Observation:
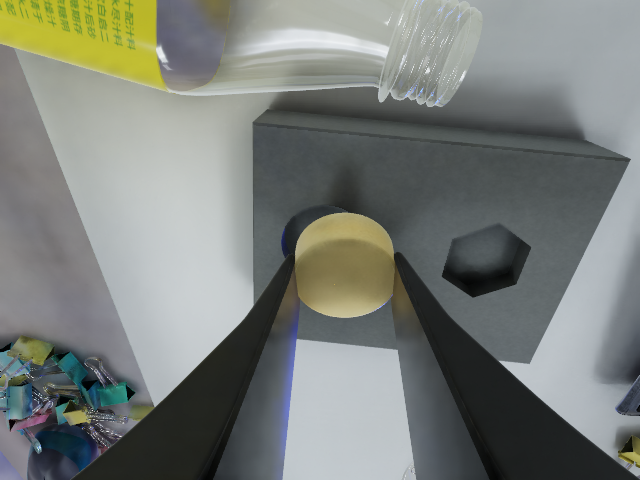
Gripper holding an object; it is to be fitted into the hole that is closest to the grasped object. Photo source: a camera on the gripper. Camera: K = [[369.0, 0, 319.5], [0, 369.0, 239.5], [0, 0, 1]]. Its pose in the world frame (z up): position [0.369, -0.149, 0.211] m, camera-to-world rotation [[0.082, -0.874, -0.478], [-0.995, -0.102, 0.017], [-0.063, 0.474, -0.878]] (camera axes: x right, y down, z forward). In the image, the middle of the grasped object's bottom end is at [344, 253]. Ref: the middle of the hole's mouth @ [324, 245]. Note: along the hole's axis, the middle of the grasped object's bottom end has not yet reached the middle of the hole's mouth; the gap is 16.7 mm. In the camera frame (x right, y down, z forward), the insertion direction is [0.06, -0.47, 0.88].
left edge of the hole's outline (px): [281, 243]
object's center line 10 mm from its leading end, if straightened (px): [343, 270]
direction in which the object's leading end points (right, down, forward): [0.04, -0.58, 0.82]
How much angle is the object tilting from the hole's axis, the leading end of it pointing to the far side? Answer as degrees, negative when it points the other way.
-6.9
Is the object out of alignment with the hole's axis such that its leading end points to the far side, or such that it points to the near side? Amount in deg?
near side, 6.9°
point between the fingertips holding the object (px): [340, 259]
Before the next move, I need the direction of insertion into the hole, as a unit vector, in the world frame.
[0.00, 0.00, -1.00]
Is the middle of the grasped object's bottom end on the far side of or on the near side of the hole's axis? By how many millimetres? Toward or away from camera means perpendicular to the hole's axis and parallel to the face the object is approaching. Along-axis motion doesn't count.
near side, 6.8 mm
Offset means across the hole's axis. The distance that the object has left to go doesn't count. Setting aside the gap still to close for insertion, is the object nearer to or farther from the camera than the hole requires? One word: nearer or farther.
nearer
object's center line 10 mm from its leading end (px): [344, 273]
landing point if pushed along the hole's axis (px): [344, 230]
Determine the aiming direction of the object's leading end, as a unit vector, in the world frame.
[0.12, 0.03, -0.99]
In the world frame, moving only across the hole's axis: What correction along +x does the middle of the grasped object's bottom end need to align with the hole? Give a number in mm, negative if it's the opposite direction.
-7.1
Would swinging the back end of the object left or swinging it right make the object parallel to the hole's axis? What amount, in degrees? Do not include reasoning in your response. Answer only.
left, 1.5°
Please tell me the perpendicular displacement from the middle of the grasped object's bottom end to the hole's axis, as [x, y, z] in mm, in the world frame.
[-7.1, 6.6, 0.0]
